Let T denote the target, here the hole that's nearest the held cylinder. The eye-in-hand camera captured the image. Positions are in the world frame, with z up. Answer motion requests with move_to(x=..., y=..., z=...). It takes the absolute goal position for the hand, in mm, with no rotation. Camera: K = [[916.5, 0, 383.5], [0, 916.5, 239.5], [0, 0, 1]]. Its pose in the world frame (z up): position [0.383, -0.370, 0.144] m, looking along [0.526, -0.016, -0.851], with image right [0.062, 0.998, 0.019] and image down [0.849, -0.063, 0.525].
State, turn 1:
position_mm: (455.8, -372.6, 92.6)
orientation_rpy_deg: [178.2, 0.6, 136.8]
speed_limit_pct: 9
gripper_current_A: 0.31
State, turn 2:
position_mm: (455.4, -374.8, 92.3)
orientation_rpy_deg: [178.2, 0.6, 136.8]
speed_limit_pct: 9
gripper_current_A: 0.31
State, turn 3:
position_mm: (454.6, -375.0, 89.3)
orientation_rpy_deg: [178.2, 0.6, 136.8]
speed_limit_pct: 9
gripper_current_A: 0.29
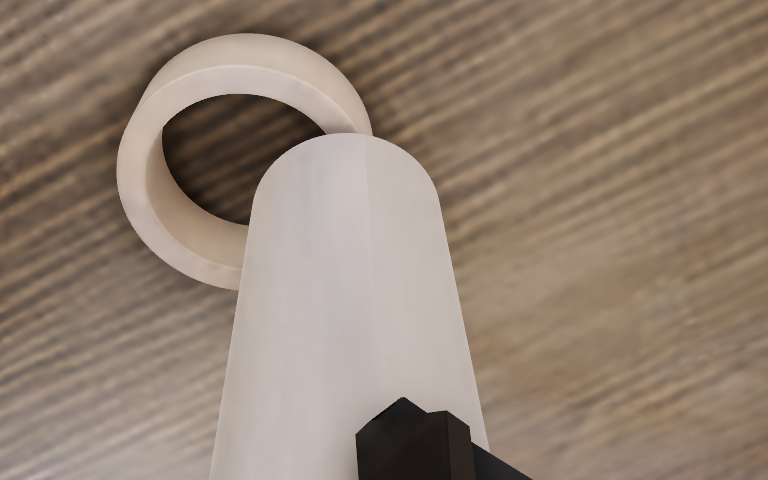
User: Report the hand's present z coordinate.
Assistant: 89.3 mm
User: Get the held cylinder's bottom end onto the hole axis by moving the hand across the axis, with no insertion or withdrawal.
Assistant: move_to(x=451.0, y=-390.8, z=89.3)
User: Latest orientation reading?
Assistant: [178.2, 0.6, 136.8]
